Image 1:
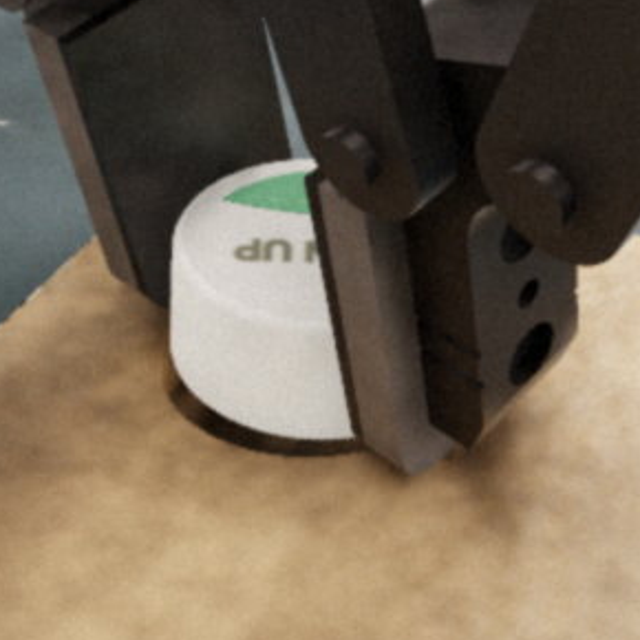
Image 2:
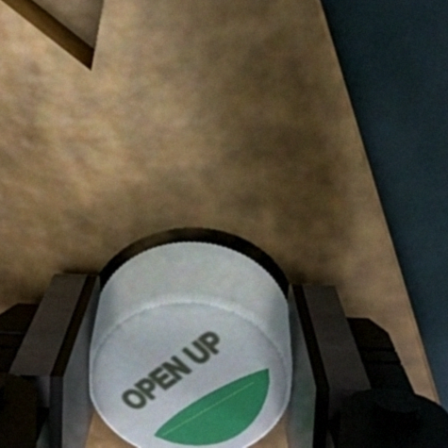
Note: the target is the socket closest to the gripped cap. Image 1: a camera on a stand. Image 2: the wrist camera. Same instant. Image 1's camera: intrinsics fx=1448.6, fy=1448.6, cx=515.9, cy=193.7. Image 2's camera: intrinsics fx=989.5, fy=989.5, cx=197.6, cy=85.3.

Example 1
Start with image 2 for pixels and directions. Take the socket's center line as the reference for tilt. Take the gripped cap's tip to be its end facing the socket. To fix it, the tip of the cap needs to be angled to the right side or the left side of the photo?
It needs to be angled to the left side.

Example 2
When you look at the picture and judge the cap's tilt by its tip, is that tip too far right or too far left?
The tip is too far right.
